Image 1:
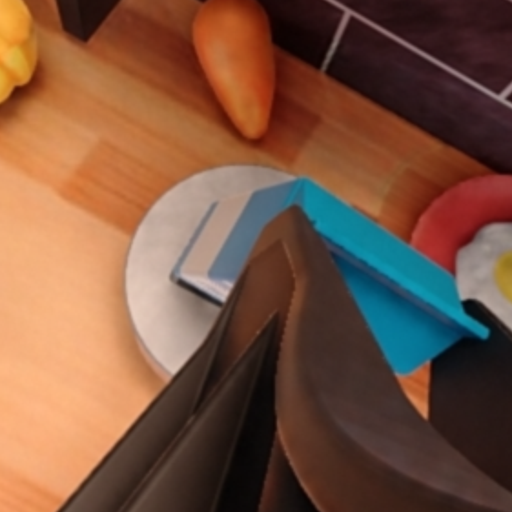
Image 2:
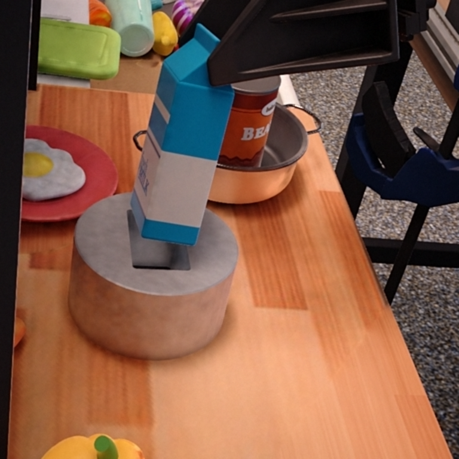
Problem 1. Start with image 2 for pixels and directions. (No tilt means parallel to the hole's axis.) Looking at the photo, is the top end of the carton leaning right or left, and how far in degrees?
Right, 4°
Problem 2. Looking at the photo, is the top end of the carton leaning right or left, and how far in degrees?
Right, 4°
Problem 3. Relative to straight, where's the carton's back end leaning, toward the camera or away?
It's leaning away from the camera.
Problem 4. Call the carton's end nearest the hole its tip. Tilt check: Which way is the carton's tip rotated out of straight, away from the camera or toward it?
The tip is rotated 17° toward the camera.
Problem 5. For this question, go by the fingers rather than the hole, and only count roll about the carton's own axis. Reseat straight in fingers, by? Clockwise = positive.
-5°
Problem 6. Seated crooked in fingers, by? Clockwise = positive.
+5°
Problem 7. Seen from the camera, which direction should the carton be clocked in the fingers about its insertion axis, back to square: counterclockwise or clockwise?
counterclockwise
